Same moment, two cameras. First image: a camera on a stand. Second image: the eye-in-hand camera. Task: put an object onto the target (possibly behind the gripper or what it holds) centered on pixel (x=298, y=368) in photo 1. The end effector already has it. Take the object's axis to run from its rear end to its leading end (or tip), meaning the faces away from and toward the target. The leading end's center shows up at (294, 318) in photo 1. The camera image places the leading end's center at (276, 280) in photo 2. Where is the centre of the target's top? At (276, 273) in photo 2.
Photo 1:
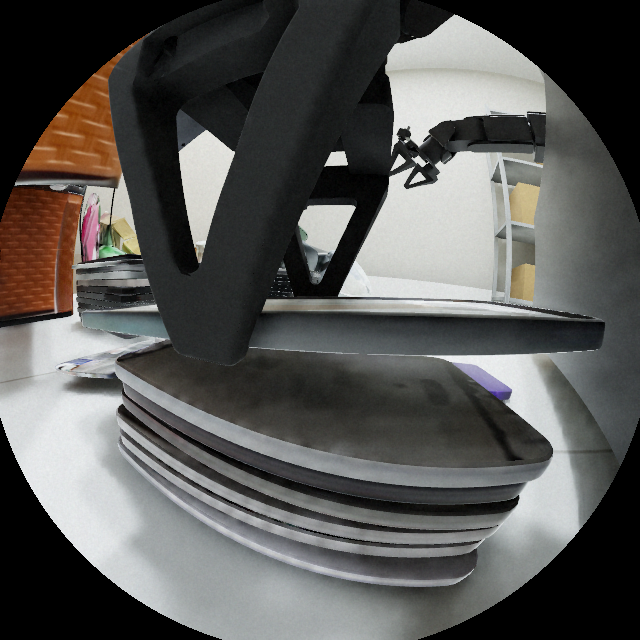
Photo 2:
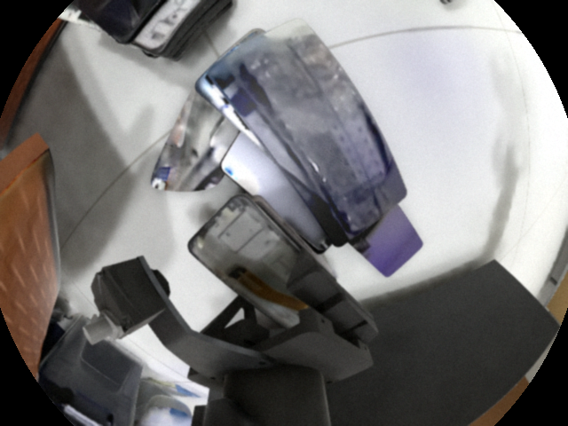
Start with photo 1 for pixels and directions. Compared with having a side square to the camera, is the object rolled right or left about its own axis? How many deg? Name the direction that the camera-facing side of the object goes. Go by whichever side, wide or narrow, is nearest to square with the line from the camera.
left, 19.5°
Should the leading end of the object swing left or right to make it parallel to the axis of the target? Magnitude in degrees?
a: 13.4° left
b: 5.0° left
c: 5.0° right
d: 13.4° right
b
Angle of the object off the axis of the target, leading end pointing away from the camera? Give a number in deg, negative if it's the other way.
-1.4
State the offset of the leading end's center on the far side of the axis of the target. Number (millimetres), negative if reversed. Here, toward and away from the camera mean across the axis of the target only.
3
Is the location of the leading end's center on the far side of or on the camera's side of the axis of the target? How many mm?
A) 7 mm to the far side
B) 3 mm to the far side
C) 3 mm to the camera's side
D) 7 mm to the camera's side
B
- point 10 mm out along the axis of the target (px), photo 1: (300, 338)
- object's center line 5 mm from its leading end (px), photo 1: (293, 303)
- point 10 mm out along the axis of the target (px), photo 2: (277, 279)
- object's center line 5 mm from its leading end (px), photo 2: (276, 283)
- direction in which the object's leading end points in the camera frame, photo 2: [0.02, -0.34, 0.94]
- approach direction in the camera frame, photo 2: [-0.05, -0.40, 0.91]
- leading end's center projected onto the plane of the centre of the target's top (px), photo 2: (276, 269)
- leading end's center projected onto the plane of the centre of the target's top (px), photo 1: (291, 364)
